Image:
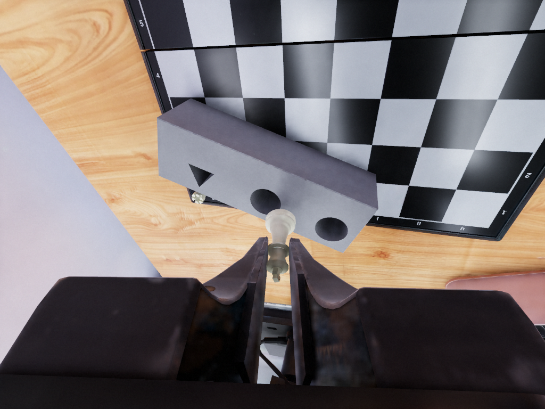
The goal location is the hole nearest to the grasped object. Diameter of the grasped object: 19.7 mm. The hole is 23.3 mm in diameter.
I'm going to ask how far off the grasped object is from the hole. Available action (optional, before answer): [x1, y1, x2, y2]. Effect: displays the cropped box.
[230, 160, 380, 310]
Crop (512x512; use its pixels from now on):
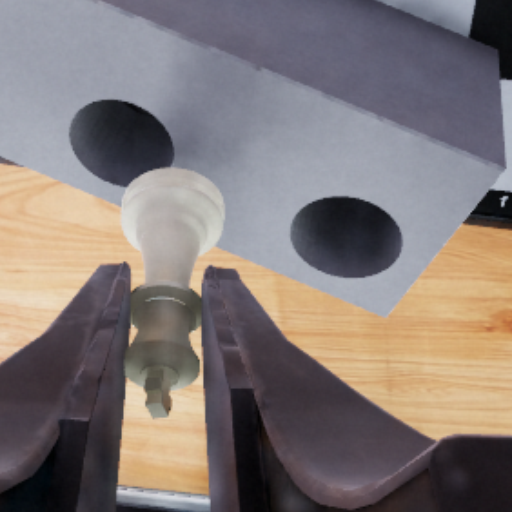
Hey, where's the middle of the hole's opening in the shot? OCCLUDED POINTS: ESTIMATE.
[120, 145]
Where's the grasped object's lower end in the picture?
[173, 205]
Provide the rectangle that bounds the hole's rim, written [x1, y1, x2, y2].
[69, 99, 174, 187]
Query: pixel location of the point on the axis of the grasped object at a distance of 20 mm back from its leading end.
[167, 283]
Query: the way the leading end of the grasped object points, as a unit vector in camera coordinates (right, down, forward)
[0.08, -0.63, 0.77]
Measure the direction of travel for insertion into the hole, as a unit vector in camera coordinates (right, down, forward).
[0.27, -0.60, 0.75]
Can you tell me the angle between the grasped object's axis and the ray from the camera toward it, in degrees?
43.0°
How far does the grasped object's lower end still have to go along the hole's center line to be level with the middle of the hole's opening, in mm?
17 mm
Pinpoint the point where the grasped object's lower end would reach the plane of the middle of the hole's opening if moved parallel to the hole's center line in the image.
[193, 150]
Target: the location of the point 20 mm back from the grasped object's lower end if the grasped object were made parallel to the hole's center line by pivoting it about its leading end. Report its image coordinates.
[145, 279]
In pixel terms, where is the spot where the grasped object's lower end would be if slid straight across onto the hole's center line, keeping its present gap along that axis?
[95, 197]
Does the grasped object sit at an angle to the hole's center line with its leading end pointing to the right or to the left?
Left
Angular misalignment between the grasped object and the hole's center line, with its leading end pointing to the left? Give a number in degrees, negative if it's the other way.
+10.8
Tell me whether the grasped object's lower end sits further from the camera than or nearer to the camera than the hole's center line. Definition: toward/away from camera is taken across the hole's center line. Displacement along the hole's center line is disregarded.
Nearer
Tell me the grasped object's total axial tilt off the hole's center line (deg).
11.2°
